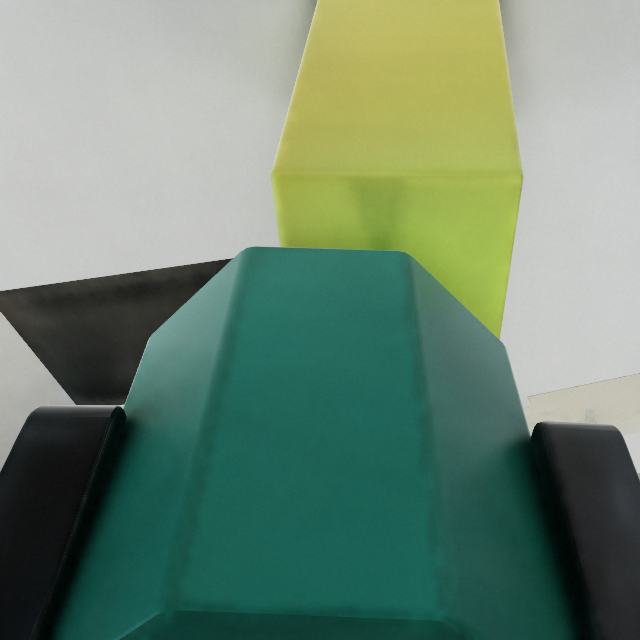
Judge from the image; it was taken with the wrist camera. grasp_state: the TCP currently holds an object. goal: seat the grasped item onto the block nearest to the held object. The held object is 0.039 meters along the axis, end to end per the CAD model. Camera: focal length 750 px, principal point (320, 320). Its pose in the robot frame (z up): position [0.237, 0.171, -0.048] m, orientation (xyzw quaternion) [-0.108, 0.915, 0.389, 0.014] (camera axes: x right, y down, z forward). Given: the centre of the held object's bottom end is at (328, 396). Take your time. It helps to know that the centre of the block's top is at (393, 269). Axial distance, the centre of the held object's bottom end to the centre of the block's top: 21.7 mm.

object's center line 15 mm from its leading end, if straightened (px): (312, 518)
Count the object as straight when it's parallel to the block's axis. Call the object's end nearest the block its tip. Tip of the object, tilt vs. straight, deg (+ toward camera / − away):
-10°
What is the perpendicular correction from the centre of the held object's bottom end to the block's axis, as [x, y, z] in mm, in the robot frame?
[-6.2, -1.2, 0.0]
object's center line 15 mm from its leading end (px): (324, 501)
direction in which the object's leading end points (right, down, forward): [0.03, -0.58, 0.82]
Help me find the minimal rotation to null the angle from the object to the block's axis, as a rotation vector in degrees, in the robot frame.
[-11, 2, 0]
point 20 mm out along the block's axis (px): (386, 389)
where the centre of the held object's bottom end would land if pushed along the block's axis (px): (345, 266)
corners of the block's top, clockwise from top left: (266, 173), (527, 174), (500, 350), (290, 343)
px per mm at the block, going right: 7.8
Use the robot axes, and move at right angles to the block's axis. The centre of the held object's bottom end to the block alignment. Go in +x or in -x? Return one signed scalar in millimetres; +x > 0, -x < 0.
-6
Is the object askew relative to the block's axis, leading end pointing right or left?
left
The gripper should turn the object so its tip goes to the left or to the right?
So the tip goes to the right.
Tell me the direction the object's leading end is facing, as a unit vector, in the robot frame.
[0.04, 0.19, -0.98]
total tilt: 11°
